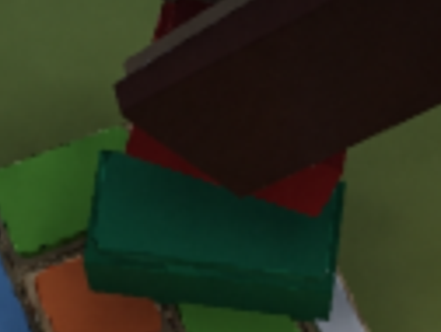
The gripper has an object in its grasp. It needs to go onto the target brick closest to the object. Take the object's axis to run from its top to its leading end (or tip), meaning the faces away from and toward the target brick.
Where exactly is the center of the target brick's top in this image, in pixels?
(215, 213)
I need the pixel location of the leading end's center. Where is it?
(234, 132)
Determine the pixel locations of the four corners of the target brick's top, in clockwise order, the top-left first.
(104, 148), (338, 178), (327, 278), (89, 248)
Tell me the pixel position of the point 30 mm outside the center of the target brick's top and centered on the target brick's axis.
(210, 71)
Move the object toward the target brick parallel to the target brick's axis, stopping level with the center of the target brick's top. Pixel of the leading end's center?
(234, 175)
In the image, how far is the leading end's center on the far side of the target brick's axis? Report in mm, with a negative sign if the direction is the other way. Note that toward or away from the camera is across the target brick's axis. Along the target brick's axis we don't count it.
5.2
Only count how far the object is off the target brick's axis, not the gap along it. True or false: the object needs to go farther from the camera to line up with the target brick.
False
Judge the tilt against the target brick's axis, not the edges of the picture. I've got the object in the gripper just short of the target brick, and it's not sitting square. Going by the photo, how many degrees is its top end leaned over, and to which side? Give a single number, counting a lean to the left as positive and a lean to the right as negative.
-15°
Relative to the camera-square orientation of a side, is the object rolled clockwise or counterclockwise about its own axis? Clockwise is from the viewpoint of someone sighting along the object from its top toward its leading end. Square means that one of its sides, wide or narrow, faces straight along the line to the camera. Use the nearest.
counterclockwise
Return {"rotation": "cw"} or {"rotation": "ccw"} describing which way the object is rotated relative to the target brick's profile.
{"rotation": "cw"}
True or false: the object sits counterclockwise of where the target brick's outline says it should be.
False.
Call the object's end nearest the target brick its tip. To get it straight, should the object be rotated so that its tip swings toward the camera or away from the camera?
Away from the camera
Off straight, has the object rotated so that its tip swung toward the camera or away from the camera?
Toward the camera
